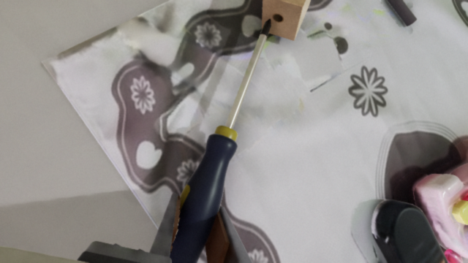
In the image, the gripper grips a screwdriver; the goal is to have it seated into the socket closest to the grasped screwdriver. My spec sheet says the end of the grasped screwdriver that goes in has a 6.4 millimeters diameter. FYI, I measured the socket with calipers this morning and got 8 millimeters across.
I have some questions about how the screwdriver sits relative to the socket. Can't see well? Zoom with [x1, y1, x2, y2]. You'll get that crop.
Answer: [220, 0, 320, 100]
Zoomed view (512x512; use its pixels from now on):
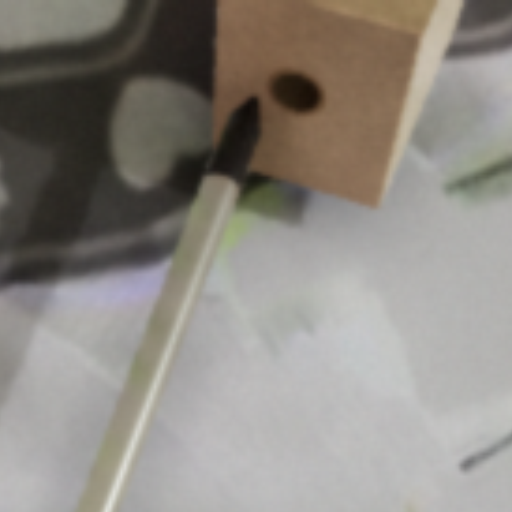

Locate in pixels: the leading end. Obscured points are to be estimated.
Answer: (254, 99)

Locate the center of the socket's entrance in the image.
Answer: (296, 92)

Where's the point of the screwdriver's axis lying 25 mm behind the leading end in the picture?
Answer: (204, 230)

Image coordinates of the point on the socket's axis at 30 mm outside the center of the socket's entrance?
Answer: (226, 250)

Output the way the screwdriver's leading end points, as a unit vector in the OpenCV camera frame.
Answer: [0.35, -0.92, 0.19]

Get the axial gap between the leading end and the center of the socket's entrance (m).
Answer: 0.0021

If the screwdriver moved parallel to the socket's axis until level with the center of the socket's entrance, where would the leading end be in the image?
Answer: (259, 88)

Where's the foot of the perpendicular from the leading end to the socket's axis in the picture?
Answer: (291, 103)

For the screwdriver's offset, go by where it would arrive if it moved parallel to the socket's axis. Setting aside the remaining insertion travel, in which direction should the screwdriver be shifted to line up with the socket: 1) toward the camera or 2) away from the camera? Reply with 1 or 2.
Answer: 1

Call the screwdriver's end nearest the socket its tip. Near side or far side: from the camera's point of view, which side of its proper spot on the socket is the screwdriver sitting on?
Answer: Far side

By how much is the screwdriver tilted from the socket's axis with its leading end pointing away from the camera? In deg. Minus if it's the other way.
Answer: 1

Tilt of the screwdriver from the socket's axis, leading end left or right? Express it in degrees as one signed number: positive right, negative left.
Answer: -3
